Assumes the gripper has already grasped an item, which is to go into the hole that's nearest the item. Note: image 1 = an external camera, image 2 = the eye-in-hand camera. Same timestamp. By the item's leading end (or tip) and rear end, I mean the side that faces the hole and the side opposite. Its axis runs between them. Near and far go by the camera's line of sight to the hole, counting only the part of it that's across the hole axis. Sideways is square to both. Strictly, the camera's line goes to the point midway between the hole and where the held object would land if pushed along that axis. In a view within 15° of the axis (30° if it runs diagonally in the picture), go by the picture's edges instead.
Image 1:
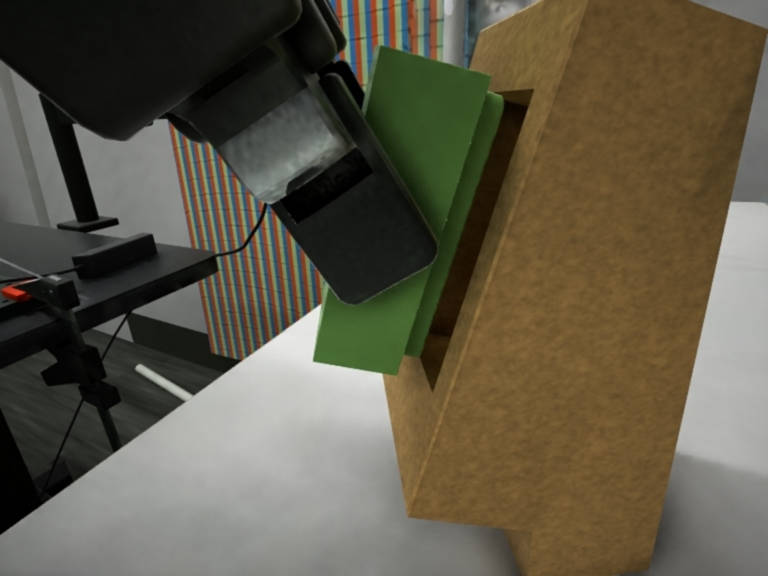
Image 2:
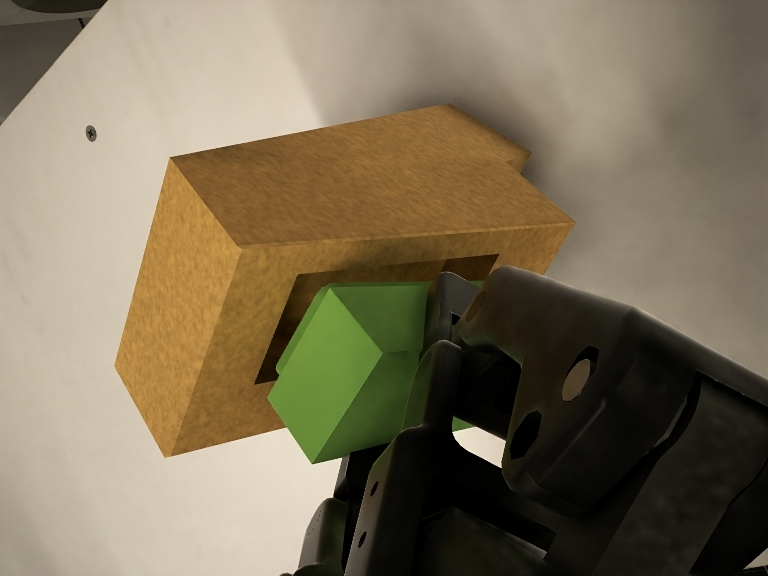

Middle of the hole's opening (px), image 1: (457, 237)
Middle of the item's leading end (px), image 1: (446, 226)
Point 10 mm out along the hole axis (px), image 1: (417, 228)
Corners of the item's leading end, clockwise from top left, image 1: (475, 86), (508, 98), (418, 363), (408, 306)
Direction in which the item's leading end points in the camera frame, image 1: [0.97, 0.19, 0.15]
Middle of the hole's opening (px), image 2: (384, 315)
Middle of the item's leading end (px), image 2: (388, 322)
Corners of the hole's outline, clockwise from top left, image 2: (297, 274), (499, 253), (448, 345), (253, 385)
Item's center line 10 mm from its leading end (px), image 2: (412, 351)
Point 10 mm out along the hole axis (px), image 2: (408, 342)
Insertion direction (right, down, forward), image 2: [-0.56, -0.63, 0.54]
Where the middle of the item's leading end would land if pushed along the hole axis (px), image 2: (379, 312)
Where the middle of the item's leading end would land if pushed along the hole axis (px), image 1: (461, 229)
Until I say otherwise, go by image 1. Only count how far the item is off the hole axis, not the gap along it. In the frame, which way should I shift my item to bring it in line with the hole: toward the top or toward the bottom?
bottom
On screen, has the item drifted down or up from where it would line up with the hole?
Up
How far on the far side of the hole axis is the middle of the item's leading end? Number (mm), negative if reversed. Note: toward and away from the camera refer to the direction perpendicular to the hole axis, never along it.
-1.5
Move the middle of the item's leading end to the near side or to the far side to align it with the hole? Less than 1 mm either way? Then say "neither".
Far side
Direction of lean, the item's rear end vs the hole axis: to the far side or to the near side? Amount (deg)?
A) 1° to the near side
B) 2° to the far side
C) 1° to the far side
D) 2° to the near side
B
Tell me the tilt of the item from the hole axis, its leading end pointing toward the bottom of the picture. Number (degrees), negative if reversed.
-1
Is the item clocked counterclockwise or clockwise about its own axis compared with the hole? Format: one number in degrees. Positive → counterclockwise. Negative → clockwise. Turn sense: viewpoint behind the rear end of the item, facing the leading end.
-7
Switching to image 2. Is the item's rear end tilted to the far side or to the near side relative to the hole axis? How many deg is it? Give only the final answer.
Far side, 2°
